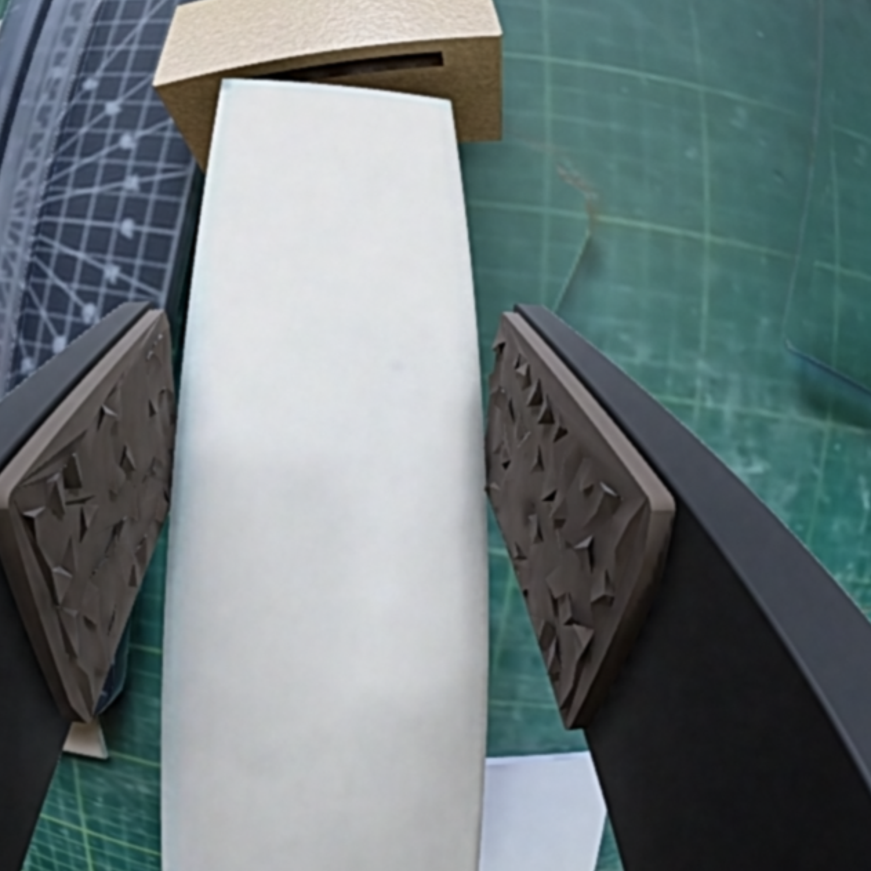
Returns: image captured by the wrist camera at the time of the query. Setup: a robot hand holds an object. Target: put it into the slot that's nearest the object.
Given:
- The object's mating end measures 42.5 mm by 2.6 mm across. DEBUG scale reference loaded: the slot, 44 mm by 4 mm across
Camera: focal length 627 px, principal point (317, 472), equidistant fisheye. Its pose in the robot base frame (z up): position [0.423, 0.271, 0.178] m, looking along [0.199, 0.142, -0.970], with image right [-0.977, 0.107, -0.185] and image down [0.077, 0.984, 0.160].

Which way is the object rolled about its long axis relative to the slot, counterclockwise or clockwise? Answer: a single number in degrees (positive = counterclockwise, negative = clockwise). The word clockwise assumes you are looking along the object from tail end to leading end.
-17
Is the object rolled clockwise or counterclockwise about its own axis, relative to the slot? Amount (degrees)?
Clockwise, 17°
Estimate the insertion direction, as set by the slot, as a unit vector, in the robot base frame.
[-0.05, -0.91, -0.41]
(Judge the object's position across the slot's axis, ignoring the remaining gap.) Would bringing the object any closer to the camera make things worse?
Yes
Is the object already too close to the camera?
Yes
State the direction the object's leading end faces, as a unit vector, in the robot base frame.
[-0.04, -0.91, -0.42]
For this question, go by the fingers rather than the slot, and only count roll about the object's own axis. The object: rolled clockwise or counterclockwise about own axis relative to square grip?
Clockwise
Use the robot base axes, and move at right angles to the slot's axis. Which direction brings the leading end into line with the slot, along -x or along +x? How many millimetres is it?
+x, 1.3 mm
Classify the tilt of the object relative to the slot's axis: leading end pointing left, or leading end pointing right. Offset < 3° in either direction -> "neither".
neither
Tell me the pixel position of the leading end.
(336, 88)
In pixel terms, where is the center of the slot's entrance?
(334, 69)
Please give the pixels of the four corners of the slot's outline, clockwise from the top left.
(228, 80), (442, 51), (444, 66), (234, 94)
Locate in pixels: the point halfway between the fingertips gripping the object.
(333, 394)
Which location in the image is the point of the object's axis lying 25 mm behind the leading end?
(336, 182)
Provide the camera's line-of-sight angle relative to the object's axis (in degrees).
39°
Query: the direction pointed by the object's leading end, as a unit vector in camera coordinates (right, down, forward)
[0.02, -0.96, 0.27]
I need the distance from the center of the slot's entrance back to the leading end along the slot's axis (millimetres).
11.1 mm
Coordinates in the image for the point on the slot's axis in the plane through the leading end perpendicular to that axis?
(334, 103)
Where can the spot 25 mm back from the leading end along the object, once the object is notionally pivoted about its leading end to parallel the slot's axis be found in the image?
(335, 182)
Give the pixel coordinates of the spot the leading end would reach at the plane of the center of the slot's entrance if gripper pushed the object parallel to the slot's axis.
(337, 54)
